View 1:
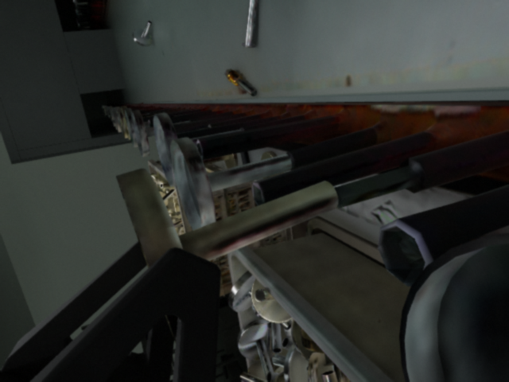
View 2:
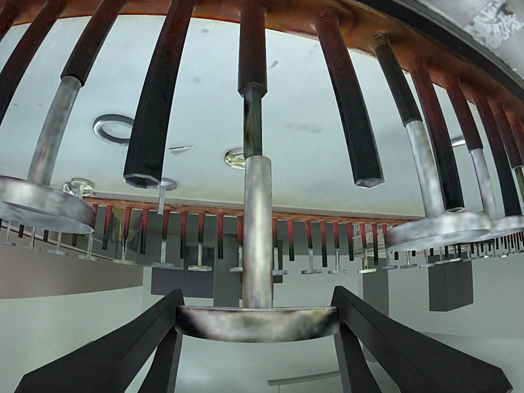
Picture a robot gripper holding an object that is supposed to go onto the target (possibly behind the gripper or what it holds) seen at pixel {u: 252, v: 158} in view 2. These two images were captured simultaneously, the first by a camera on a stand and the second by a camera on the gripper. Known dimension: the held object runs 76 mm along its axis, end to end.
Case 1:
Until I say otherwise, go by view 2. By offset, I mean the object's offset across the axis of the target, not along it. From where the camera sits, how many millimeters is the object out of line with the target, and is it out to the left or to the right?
2.6 mm, to the right
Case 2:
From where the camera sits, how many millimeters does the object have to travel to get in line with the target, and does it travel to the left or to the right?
2.6 mm, to the left
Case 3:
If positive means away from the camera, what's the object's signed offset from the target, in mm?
+1.6 mm
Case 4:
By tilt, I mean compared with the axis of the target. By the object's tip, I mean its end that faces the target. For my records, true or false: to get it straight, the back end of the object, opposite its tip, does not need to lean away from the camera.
False
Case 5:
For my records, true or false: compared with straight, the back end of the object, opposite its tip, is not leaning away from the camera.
True
